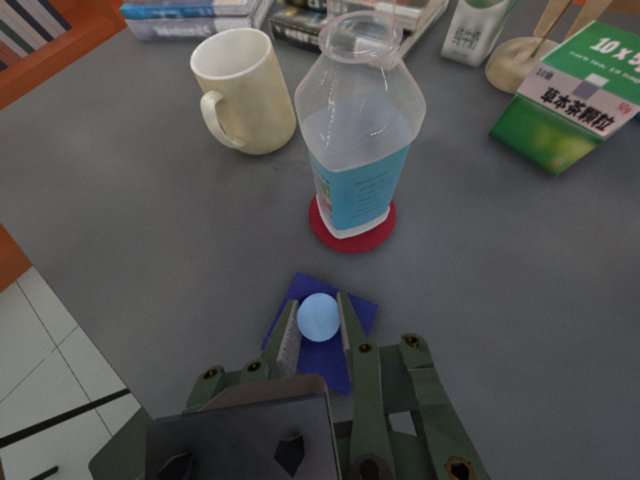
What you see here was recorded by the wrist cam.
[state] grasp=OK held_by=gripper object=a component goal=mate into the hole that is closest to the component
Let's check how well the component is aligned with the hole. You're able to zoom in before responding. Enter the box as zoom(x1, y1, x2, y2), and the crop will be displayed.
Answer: zoom(270, 260, 390, 380)
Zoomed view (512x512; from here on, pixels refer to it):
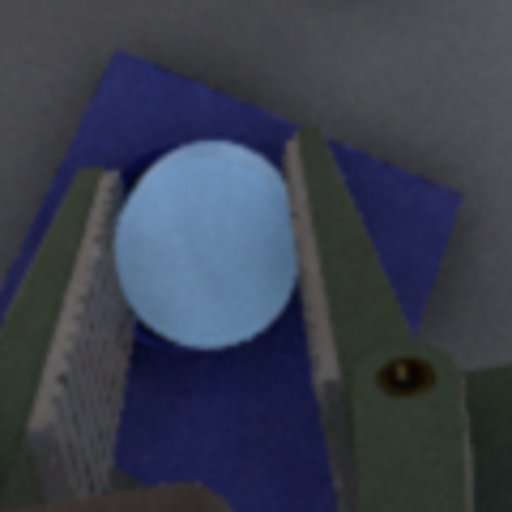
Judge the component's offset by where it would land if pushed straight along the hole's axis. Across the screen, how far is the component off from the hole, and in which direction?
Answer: 6.4 mm to the right
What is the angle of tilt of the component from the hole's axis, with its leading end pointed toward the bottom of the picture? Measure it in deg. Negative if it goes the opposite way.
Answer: -15.0
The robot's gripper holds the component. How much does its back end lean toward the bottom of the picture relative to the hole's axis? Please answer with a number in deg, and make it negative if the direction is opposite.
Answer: 15.0
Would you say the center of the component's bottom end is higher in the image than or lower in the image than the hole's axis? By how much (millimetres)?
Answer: 2.4 mm higher
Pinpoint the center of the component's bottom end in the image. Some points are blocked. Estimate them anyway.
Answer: (213, 228)
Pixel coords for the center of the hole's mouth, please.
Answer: (183, 243)
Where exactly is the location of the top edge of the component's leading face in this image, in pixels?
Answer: (212, 140)
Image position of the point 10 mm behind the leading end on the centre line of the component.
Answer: (209, 240)
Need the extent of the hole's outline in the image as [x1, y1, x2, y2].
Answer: [88, 145, 280, 350]
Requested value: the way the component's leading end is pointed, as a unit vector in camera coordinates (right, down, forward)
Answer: [0.07, 0.12, 0.99]
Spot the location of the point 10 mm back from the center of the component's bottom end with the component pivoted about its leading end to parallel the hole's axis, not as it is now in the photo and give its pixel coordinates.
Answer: (207, 224)
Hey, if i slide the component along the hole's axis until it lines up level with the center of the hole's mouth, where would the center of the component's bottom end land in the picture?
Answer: (217, 230)
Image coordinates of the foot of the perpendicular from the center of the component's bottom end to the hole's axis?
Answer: (178, 242)
